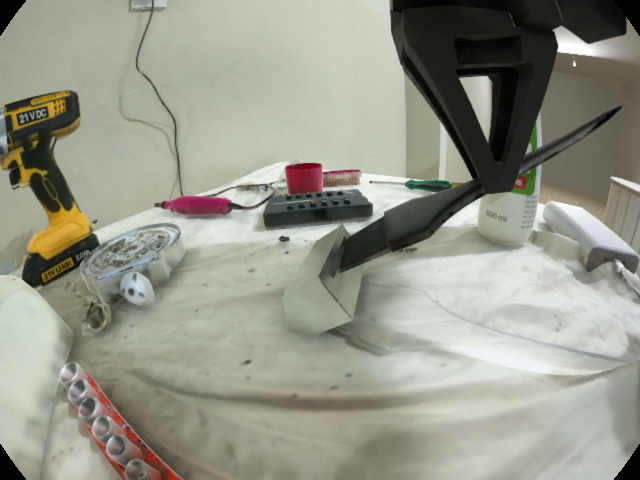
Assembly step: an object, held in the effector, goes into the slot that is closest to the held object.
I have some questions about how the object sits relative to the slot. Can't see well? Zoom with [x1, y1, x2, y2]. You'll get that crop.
[280, 0, 640, 360]
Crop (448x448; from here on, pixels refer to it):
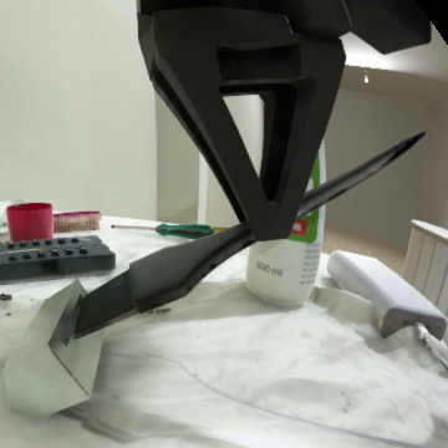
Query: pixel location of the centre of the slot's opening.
(74, 317)
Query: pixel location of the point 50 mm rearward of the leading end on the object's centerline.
(181, 265)
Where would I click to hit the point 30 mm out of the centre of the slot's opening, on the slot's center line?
(131, 284)
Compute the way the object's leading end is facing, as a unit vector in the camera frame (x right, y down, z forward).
[-0.83, 0.42, 0.37]
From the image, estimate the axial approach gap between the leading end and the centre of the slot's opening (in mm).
2.0 mm
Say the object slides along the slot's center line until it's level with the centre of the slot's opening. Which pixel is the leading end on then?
(75, 317)
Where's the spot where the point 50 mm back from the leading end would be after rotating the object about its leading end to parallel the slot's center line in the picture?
(177, 258)
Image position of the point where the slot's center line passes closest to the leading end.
(78, 315)
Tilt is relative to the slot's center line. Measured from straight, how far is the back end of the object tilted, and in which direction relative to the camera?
4.6°, away from the camera
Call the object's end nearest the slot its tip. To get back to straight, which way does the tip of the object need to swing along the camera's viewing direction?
Away from the camera
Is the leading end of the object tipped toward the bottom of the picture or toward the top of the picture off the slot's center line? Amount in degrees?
up, 4.2°
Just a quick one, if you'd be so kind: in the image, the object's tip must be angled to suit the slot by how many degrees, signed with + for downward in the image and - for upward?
+4.2°
